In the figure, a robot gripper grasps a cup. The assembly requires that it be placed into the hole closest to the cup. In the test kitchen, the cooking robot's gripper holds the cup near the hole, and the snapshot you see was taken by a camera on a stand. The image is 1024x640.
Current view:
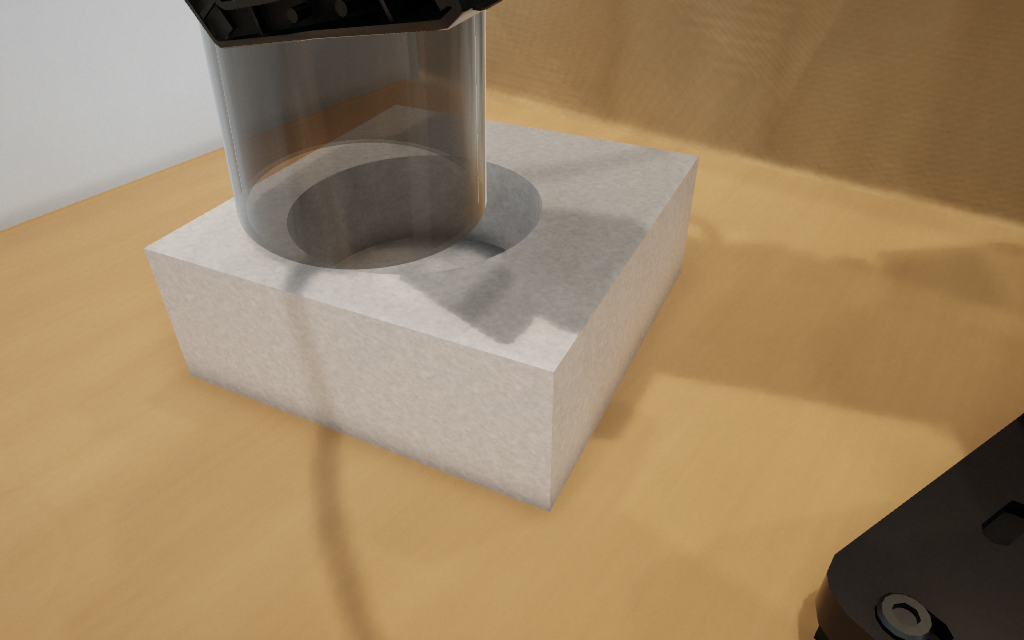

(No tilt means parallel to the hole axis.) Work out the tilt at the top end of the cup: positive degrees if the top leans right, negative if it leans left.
+2.6°
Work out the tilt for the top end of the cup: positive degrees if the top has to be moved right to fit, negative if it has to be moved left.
-2.6°
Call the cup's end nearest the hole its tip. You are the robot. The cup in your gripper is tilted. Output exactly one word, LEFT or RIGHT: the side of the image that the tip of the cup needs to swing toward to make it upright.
RIGHT
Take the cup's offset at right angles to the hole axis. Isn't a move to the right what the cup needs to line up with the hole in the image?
Yes
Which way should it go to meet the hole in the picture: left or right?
Right
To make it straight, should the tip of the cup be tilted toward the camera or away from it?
The tip should be tilted 5.5° toward the camera.
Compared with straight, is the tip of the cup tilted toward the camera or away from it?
The tip is tilted 5.5° away from the camera.
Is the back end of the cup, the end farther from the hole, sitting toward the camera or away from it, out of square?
Toward the camera
